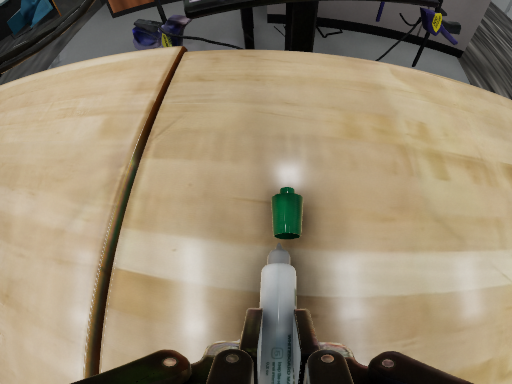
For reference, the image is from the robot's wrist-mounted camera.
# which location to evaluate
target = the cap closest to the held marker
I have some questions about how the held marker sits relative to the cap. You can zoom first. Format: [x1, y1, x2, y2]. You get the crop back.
[230, 200, 340, 310]
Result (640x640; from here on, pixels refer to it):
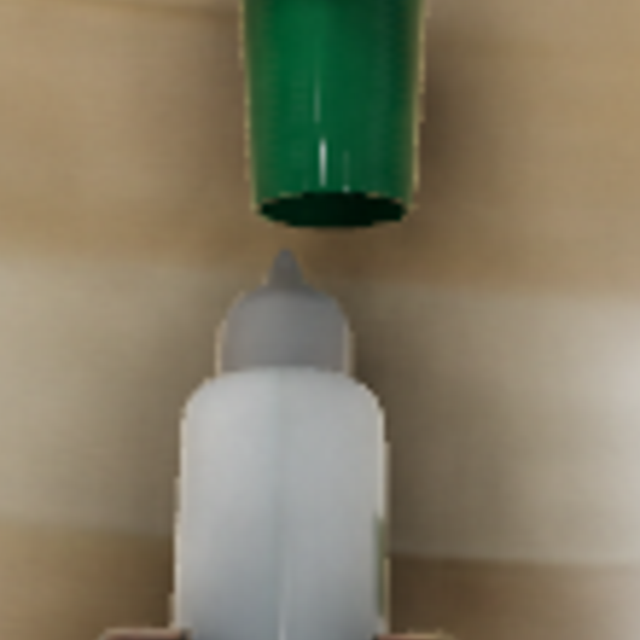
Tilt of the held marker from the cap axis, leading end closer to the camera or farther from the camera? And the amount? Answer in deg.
Farther, 15.4°
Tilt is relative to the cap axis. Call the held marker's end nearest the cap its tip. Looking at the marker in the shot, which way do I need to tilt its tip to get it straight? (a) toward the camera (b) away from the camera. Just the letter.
a
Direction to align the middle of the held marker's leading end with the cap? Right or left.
Right
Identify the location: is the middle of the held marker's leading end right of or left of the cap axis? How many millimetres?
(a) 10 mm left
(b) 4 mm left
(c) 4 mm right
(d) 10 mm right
b
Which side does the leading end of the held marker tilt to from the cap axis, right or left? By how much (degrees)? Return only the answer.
Left, 0.6°
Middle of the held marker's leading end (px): [285, 251]
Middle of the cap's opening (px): [332, 211]
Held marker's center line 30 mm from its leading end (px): [280, 561]
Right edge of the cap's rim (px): [407, 211]
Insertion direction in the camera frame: [0.04, -0.92, 0.40]
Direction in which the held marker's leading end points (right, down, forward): [0.05, -0.78, 0.63]
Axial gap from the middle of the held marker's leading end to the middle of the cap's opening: 3 mm
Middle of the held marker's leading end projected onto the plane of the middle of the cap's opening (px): [285, 216]
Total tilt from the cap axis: 15.4°
